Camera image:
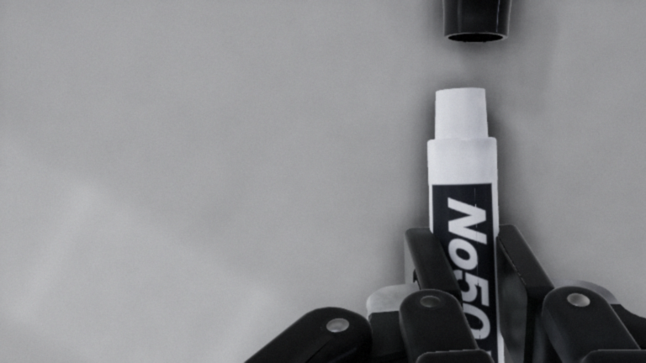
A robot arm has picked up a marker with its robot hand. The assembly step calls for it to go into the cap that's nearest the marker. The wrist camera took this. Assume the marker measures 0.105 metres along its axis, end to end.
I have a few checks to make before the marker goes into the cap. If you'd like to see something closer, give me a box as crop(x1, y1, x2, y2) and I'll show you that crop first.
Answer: crop(310, 0, 580, 270)
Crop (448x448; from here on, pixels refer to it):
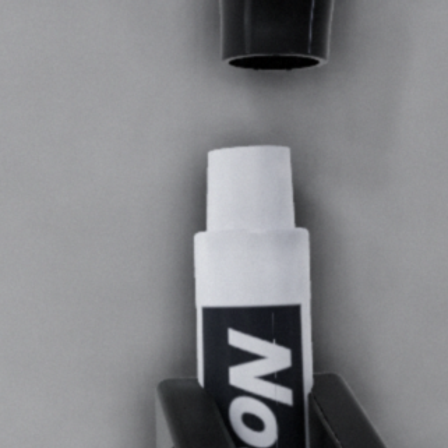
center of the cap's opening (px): x=273, y=62
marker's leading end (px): x=248, y=150
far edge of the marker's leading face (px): x=248, y=155
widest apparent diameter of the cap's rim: 91 px
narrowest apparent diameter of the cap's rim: 15 px
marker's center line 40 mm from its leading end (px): x=255, y=416
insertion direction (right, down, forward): [0.03, -1.00, -0.05]
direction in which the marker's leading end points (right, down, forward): [-0.03, -1.00, -0.02]
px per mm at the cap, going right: 6.9

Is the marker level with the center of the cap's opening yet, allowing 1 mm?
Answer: no
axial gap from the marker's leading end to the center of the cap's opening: 13.1 mm
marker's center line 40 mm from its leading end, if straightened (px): x=237, y=414
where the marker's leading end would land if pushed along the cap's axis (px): x=252, y=62

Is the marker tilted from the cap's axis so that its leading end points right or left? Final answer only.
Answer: left

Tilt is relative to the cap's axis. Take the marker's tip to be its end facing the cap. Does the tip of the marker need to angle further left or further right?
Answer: Further right

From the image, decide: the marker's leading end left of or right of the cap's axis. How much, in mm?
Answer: left, 3.1 mm

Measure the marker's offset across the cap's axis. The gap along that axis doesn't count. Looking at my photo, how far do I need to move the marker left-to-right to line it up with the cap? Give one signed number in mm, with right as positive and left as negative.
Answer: +3.1 mm
